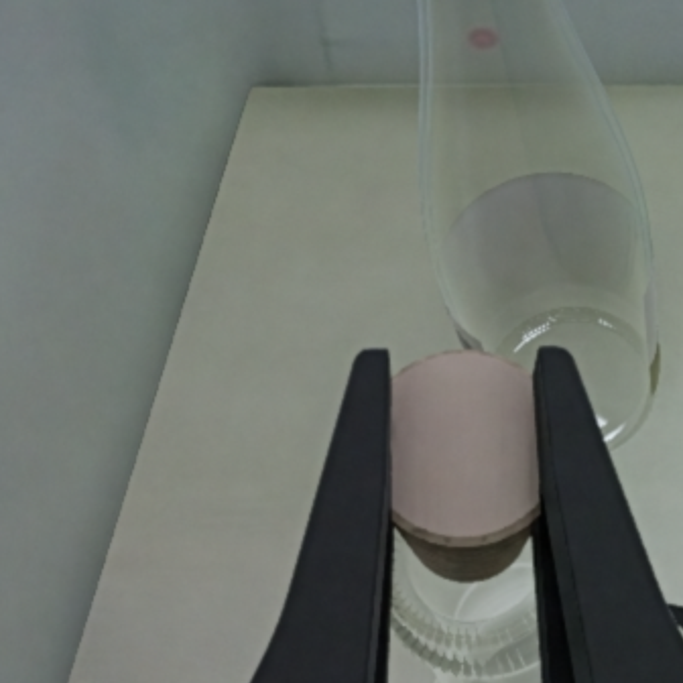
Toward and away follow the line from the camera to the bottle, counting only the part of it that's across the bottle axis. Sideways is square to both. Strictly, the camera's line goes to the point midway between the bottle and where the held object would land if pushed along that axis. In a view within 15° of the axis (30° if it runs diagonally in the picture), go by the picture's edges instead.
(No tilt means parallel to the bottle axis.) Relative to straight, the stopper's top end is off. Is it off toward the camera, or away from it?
toward

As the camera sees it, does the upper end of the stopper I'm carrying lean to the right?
Yes

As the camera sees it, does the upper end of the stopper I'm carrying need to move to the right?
No

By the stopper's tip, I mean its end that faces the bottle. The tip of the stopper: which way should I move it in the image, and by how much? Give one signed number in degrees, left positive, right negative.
-6°

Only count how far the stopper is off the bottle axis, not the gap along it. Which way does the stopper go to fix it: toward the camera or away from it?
Toward the camera, 1.7 mm.

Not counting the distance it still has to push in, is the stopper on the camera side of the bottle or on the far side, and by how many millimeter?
On the far side, 1.7 mm.
